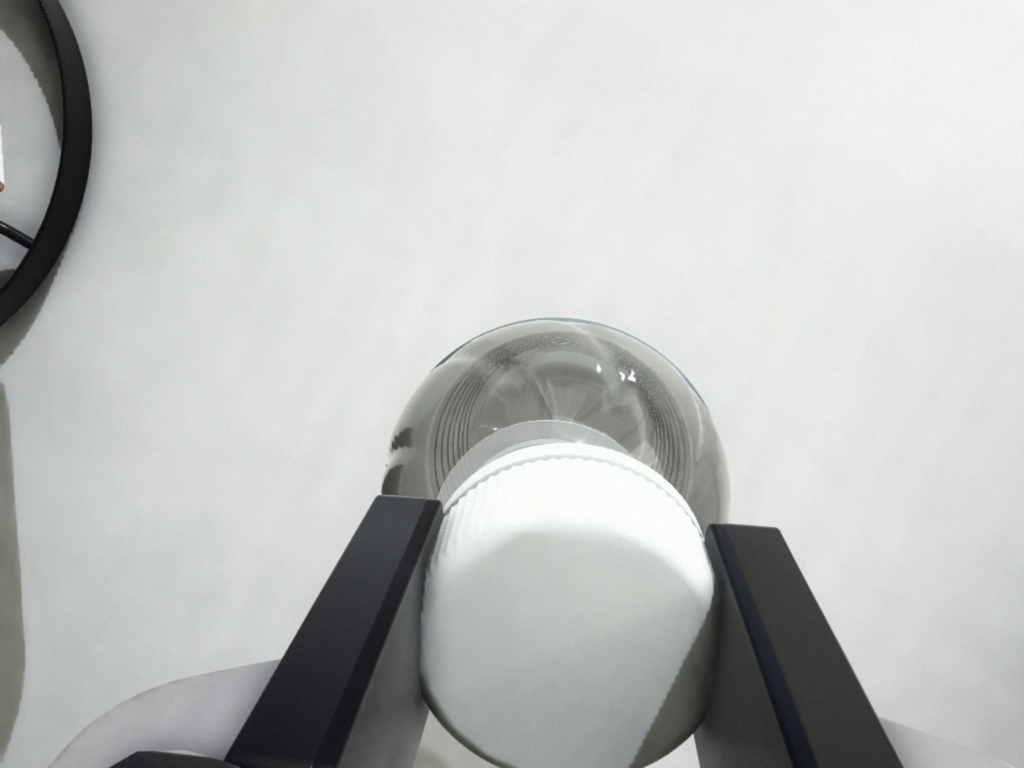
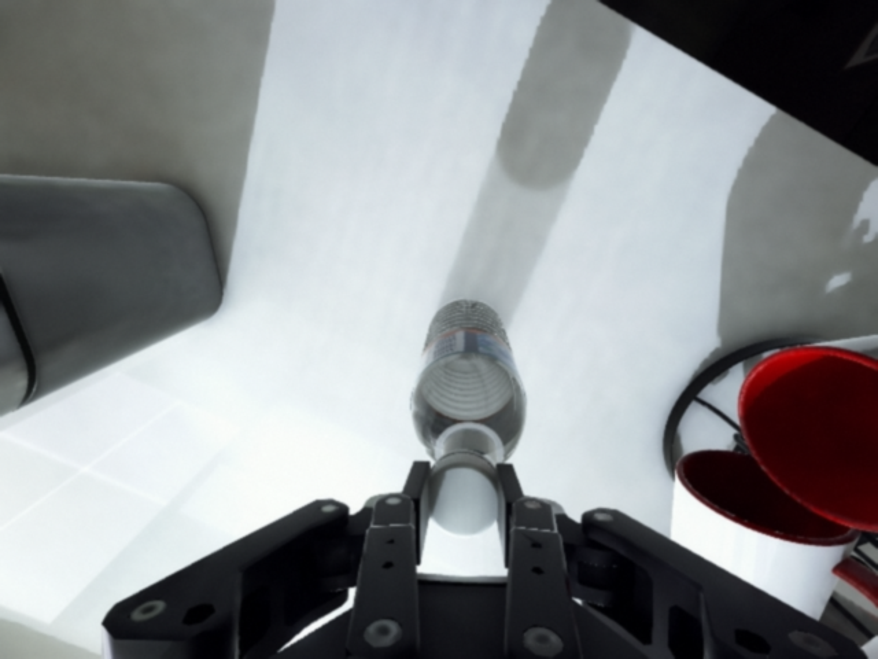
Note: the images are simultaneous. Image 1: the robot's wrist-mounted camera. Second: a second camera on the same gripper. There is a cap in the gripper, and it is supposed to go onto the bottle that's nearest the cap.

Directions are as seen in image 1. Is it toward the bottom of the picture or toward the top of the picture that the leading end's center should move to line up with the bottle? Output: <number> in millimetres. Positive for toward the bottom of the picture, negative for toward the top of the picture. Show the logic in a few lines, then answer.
Leading end at (565, 573), bottle at (547, 538)
Gap along the axis ≈ 20.5 mm
Pushed straight on, it lands at (566, 535)
Its miss has a component of 4.2 px toward the top of the picture
Scale that way ≈ 7.39 px/mm
Offset = 4.2 / 7.39 = 0.6 mm
So: 0.6

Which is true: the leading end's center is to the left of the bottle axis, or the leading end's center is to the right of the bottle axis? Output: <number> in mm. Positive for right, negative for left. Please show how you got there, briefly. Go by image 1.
Leading end at (565, 573), bottle at (547, 538)
Gap along the axis ≈ 20.5 mm
Pushed straight on, it lands at (566, 535)
Its miss has a component of 18.9 px right
Scale that way ≈ 7.43 px/mm
Offset = 18.9 / 7.43 = 2.5 mm
So: 2.5

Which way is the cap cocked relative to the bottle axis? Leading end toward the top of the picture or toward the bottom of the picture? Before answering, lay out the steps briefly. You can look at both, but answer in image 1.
Leading end at (565, 573)
10 mm back along its center line: (566, 626)
If it were straight, that would be at (565, 600)
The difference has a component of 27.5 px toward the bottom of the picture
At about 10.36 px/mm, that's 27.5 / 10.36 = 2.7 mm
Its rear end leans asin(2.7 / 10) = 16° that way, so its leading end points toward the top of the picture
So: Up
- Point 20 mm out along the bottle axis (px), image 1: (542, 577)
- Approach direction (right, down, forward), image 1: [0.07, -0.01, 1.00]
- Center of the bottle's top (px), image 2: (469, 454)
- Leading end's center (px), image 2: (463, 485)
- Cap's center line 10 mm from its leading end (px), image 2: (462, 495)
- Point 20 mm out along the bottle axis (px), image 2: (469, 482)
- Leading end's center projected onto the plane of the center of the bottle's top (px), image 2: (463, 455)
